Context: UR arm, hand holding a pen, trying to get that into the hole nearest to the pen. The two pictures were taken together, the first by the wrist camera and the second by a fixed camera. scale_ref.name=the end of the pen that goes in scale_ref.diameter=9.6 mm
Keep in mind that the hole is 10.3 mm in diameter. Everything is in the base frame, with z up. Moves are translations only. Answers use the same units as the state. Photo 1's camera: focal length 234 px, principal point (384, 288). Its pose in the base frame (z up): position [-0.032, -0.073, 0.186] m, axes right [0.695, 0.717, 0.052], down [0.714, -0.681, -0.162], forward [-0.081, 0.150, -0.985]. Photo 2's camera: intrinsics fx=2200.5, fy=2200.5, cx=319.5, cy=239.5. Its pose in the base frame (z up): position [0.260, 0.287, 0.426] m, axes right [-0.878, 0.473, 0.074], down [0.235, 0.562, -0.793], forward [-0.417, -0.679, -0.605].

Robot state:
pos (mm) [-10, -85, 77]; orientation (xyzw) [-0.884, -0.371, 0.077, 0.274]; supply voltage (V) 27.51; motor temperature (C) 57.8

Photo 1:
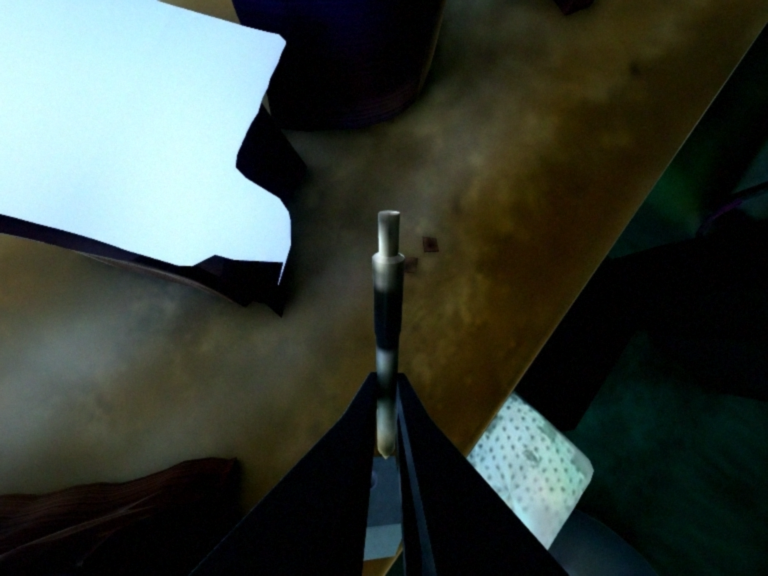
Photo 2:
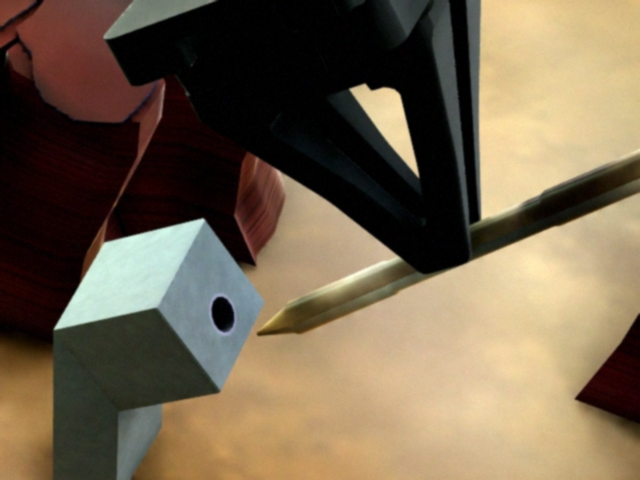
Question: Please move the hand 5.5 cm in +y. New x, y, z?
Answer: [-10, -30, 77]
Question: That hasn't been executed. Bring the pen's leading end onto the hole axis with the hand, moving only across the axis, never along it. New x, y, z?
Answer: [-16, -92, 80]
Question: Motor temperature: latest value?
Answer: 57.8 C
